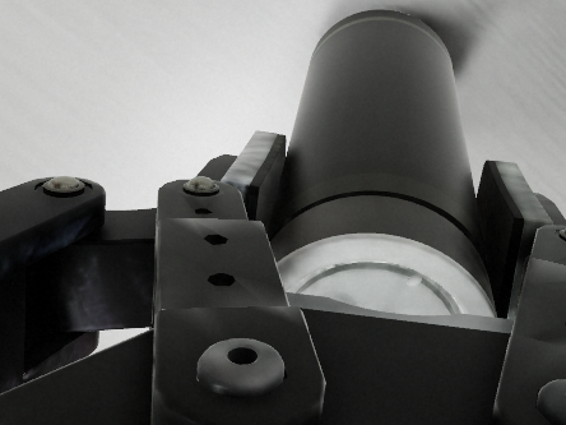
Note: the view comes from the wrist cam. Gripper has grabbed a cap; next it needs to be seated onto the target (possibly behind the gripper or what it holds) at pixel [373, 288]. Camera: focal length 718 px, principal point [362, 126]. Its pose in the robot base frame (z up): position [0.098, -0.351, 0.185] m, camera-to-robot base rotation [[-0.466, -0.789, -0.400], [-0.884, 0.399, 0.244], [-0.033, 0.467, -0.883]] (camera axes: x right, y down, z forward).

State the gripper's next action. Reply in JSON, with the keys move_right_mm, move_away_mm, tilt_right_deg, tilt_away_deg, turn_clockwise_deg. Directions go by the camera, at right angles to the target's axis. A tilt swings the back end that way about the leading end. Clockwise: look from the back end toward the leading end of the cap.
{"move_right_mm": 0.2, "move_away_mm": -0.5, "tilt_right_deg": 1, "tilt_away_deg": 7, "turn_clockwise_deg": 0}
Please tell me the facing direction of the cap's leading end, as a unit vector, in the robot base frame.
[-0.11, 0.05, -0.99]
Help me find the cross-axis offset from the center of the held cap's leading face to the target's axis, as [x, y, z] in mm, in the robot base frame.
[0.3, -0.4, 0.0]
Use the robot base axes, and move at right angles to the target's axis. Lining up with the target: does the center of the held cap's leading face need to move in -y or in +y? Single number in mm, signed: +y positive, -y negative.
-0.4
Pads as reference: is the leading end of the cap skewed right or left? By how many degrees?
Can't tell exactly from this view: somewhere between 9° left and 22° right. A closer look or another angle would help.
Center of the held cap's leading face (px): [371, 302]
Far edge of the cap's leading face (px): [368, 398]
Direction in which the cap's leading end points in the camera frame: [0.04, -0.36, 0.93]
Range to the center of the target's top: 12.7 cm
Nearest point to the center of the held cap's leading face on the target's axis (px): [372, 300]
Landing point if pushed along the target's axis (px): [371, 290]
